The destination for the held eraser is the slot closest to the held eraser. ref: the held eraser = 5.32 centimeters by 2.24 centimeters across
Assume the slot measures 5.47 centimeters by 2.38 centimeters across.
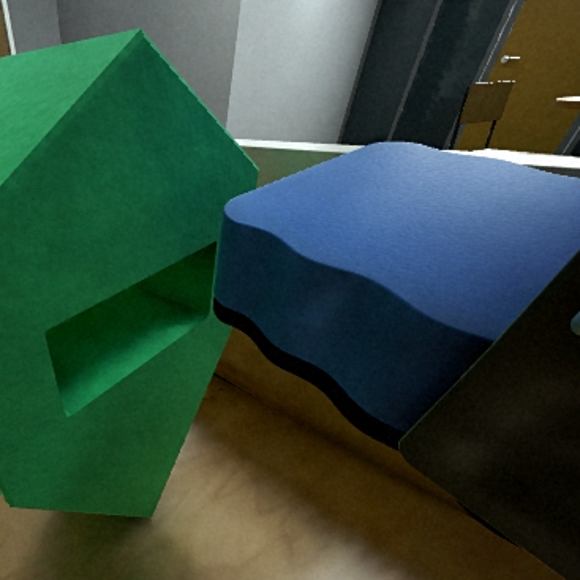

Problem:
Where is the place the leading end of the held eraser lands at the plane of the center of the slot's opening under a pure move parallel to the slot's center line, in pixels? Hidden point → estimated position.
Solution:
(224, 208)
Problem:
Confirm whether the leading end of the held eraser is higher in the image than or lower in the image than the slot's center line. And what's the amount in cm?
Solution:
3.1 cm higher
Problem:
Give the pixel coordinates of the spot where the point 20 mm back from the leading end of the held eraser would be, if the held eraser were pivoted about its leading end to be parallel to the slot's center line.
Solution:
(395, 240)
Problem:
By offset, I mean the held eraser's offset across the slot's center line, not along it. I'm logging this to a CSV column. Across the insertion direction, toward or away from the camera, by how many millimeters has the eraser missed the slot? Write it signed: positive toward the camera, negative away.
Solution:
-16
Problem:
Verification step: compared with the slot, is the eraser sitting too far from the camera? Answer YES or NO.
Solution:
YES
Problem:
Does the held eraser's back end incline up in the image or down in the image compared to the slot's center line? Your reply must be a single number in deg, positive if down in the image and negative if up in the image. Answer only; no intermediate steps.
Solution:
12
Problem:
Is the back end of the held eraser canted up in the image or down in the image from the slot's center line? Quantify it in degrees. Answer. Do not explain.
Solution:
12° down
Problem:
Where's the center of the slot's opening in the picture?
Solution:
(148, 321)
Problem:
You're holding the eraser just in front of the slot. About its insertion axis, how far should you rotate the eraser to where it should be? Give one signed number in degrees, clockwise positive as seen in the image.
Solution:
+6°
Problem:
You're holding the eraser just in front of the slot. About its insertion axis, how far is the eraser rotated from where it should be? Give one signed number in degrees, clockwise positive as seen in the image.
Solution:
-6°
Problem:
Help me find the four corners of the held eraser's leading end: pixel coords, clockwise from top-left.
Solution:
(219, 200), (374, 140), (336, 234), (207, 299)
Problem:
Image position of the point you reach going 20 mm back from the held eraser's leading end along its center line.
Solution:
(379, 259)
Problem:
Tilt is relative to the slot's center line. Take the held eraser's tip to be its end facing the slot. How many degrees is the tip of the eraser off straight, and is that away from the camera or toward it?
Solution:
9°, away from the camera
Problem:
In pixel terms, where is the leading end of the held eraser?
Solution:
(290, 221)
